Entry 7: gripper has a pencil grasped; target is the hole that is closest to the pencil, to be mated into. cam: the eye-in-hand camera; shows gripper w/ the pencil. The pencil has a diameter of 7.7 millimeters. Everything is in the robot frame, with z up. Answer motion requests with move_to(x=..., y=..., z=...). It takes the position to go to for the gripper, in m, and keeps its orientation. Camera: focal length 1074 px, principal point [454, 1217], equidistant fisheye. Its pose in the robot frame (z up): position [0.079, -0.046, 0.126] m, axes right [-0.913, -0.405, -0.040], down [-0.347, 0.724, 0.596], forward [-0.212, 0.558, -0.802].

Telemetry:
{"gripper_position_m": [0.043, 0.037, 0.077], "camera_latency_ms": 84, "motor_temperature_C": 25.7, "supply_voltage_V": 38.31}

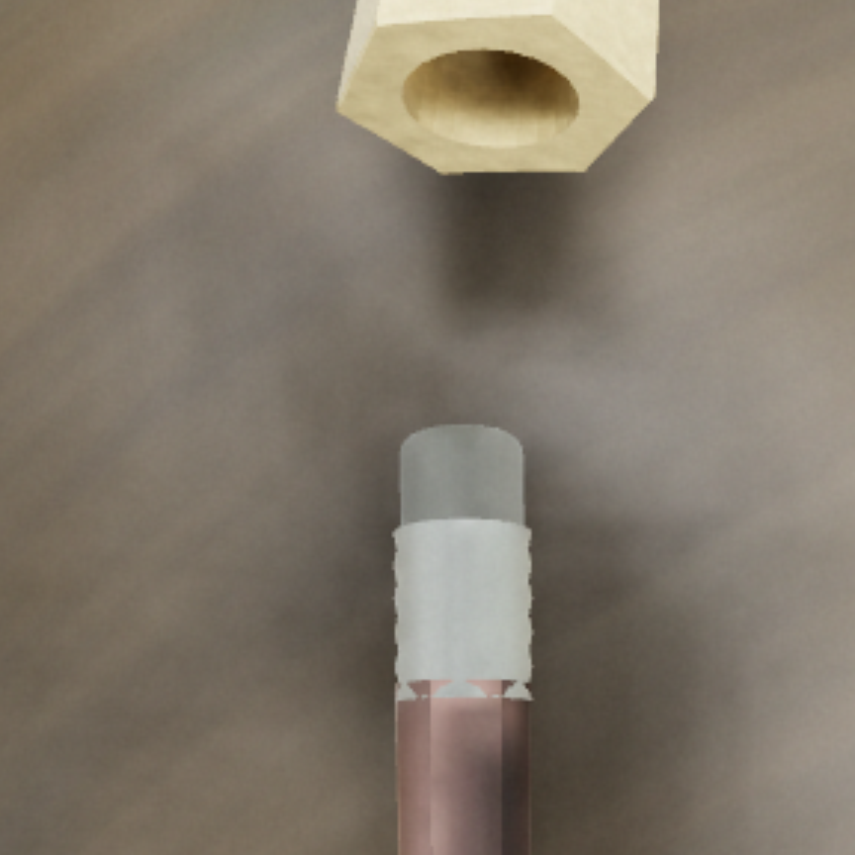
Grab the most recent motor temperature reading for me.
25.7 C

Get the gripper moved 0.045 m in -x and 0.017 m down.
move_to(x=-0.002, y=0.037, z=0.060)

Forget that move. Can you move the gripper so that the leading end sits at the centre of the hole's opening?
move_to(x=0.052, y=0.013, z=0.069)
